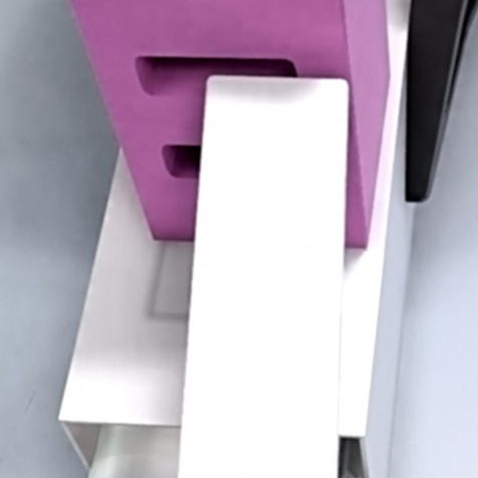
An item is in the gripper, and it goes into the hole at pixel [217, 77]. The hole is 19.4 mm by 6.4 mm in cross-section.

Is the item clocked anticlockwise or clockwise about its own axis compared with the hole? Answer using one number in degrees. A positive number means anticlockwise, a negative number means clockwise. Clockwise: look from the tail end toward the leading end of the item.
-6

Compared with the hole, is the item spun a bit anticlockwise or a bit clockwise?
clockwise

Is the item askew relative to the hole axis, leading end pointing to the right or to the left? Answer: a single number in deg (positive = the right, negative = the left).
-6

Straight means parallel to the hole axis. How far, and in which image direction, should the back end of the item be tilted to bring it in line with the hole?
6° to the left

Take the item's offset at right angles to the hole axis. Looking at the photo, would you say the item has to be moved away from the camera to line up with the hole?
Yes

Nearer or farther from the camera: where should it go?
farther

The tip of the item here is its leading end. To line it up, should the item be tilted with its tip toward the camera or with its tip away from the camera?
Tilt it 4° with its tip away from the camera.

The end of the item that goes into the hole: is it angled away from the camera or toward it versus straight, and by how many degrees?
Toward the camera, 4°

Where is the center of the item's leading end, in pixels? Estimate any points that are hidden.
(278,84)

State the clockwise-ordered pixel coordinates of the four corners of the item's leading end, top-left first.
(206,73), (348,77), (348,95), (208,91)

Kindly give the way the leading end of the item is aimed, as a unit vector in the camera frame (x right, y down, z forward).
[0.03, -0.94, 0.33]

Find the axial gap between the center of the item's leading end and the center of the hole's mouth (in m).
0.0037 m

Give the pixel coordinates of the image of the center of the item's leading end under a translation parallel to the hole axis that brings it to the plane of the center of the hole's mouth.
(282,60)

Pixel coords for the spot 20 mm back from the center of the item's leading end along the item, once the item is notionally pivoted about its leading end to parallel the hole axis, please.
(252,225)
